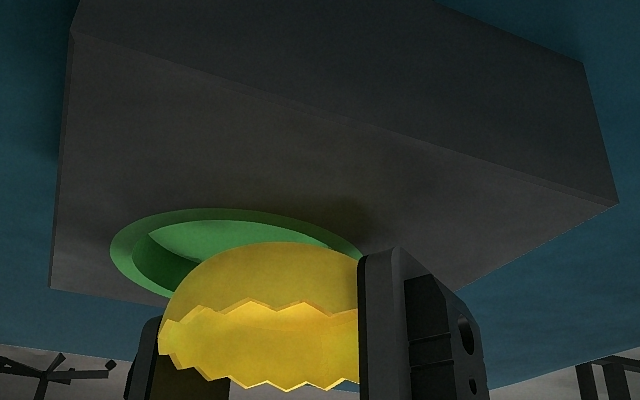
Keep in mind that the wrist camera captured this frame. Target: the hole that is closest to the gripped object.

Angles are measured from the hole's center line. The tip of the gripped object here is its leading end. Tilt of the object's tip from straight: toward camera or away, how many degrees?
Away, 4°
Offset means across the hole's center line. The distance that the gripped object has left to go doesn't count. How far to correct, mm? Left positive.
10.2 mm
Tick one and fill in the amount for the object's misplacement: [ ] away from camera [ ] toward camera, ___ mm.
Toward camera, 16.8 mm
